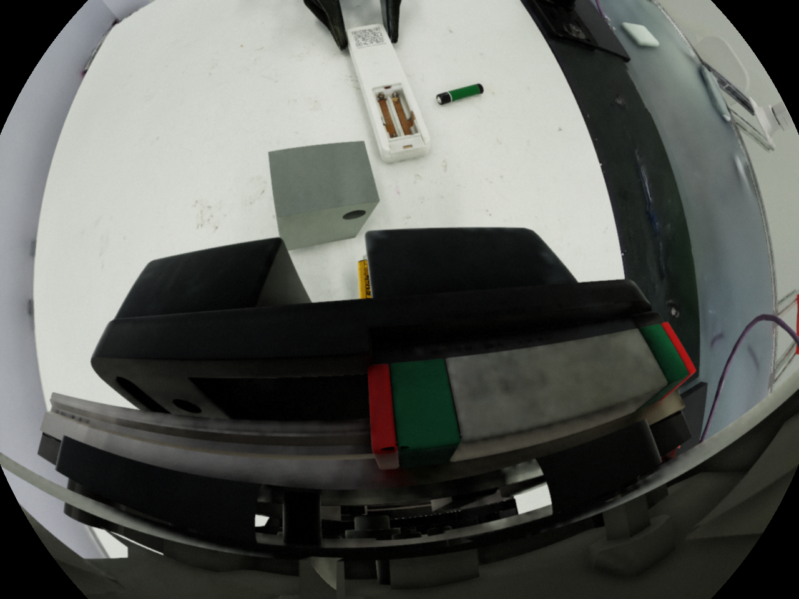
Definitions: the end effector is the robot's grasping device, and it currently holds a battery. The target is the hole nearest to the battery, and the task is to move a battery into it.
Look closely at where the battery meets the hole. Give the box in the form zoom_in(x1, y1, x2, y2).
zoom_in(300, 180, 420, 300)
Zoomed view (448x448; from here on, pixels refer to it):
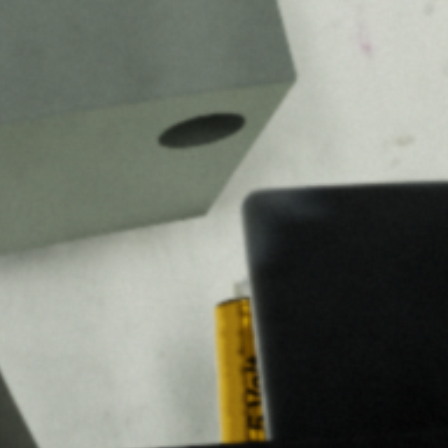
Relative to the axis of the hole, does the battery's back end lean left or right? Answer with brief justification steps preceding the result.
Leading end at [248, 304]
10 mm back along its center line: [252, 372]
If it were straight, that would be at [265, 371]
The difference has a component of 12.8 px left
At about 7.07 px/mm, that's 12.8 / 7.07 = 1.8 mm
Its back end leans asin(1.8 / 10) = 10° that way, so its leading end points right
Answer: left
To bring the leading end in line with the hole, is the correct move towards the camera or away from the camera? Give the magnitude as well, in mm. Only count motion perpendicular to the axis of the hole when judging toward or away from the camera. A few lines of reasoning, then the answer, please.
Leading end at [248, 304], hole at [201, 131]
Gap along the axis ≈ 26.3 mm
Pushed straight in, it lands at [207, 135]
Its miss has a component of 5.3 px away from the camera
Scale that way ≈ 2.17 px/mm
Offset = 5.3 / 2.17 = 2.4 mm
Answer: towards, 2.4 mm
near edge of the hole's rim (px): [198, 116]
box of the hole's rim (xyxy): [157, 113, 245, 148]
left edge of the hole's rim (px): [158, 142]
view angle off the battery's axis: 76 degrees
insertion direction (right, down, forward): [-0.25, -0.97, 0.02]
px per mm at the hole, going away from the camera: 2.2
